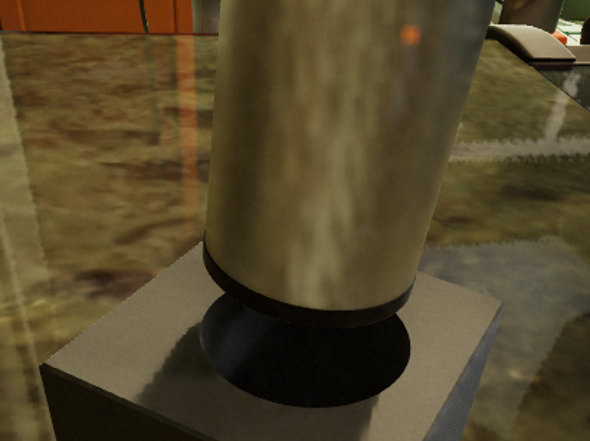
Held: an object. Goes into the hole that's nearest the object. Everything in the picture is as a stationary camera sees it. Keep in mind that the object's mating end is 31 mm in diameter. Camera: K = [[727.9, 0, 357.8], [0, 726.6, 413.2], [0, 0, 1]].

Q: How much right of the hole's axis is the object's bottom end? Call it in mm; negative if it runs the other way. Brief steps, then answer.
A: Bottom at (309, 265), hole at (307, 334)
Gap along the axis ≈ 11.3 mm
Pushed straight in, it lands at (304, 326)
Its miss has a component of 3.6 px left
Scale that way ≈ 6.39 px/mm
Offset = 3.6 / 6.39 = 0.6 mm
So: -0.6
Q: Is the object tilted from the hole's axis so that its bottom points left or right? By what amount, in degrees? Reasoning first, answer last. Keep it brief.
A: Bottom at (309, 265)
30 mm back along its center line: (347, 51)
If it were straight, that would be at (329, 51)
The difference has a component of 18.5 px right
At about 8.4 px/mm, that's 18.5 / 8.4 = 2.2 mm
Its rear end leans asin(2.2 / 30) = 4° that way, so its bottom points left
So: 4 deg left
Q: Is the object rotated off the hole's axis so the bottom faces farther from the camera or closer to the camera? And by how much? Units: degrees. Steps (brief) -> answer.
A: Bottom at (309, 265)
30 mm back along its center line: (347, 51)
If it were straight, that would be at (329, 51)
The difference has a component of 2.8 px farther from the camera
At about 2.86 px/mm, that's 2.8 / 2.86 = 1.0 mm
Its rear end leans asin(1.0 / 30) = 2° that way, so its bottom points closer to the camera
So: 2 deg closer
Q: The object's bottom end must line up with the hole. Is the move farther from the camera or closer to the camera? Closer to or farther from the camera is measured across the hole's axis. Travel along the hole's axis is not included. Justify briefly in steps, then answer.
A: Bottom at (309, 265), hole at (307, 334)
Gap along the axis ≈ 11.3 mm
Pushed straight in, it lands at (304, 326)
Its miss has a component of 8.0 px farther from the camera
Scale that way ≈ 3.93 px/mm
Offset = 8.0 / 3.93 = 2.0 mm
So: closer
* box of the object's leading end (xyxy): [202, 213, 411, 329]
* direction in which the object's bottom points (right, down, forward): [-0.20, 0.72, 0.66]
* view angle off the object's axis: 59 deg
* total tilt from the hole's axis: 5 deg
